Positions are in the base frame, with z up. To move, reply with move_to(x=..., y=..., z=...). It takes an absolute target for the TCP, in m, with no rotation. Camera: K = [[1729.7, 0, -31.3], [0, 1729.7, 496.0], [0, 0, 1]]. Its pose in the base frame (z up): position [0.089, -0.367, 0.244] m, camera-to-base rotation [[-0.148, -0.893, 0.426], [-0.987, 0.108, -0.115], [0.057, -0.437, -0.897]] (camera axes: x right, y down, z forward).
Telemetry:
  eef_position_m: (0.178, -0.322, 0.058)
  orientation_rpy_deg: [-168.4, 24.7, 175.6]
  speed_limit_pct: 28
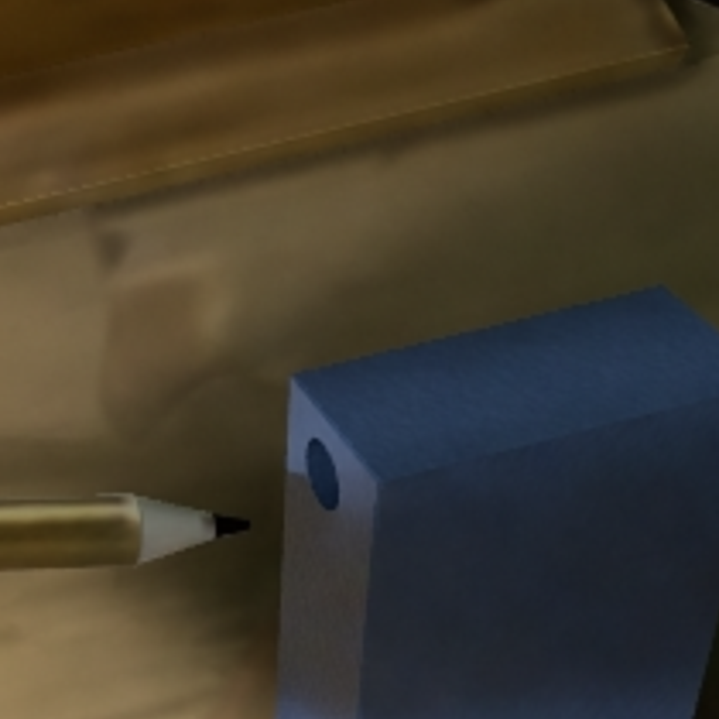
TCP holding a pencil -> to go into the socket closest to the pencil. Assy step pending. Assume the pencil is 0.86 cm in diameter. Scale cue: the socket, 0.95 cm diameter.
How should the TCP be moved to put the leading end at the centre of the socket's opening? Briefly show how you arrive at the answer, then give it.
Now at (0.178, -0.322, 0.058)
Move by (0.007, -0.011, -0.003)
x: 0.178 + 0.007 = 0.185
y: -0.322 - 0.011 = -0.333
z: 0.058 - 0.003 = 0.055
=> move_to(x=0.185, y=-0.333, z=0.055)
